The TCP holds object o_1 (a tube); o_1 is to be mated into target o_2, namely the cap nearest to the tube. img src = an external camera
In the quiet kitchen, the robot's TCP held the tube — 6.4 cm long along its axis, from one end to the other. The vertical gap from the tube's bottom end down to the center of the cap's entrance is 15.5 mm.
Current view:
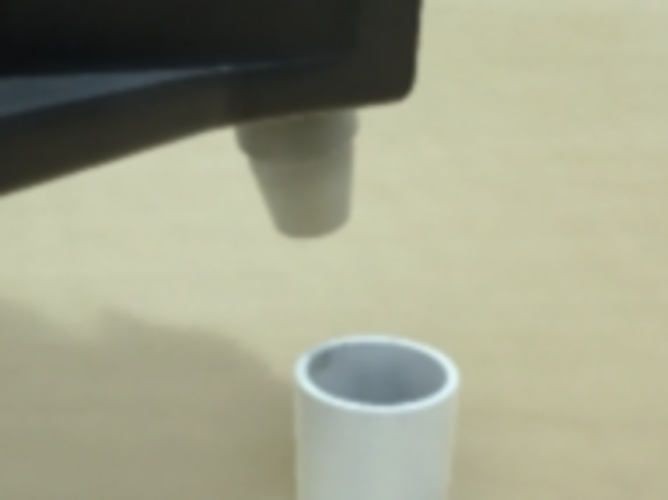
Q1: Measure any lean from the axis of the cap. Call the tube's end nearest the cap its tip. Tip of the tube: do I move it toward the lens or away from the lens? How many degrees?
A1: Toward the lens, 11°

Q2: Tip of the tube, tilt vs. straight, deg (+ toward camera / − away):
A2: -11°

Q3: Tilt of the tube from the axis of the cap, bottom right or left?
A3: Right

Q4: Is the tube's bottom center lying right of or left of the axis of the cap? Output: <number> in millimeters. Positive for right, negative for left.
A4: -6

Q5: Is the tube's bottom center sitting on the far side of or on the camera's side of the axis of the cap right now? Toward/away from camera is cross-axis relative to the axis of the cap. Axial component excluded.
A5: Camera's side
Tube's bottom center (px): [312, 222]
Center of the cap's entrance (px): [377, 372]
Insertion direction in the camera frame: [-0.03, 0.96, 0.28]
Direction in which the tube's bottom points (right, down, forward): [0.13, 0.89, 0.44]
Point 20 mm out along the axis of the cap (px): [387, 165]
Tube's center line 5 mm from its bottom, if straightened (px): [314, 168]
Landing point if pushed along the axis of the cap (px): [306, 383]
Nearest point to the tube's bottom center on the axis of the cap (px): [385, 214]
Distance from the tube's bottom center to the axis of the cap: 7 mm
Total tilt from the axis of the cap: 14 degrees
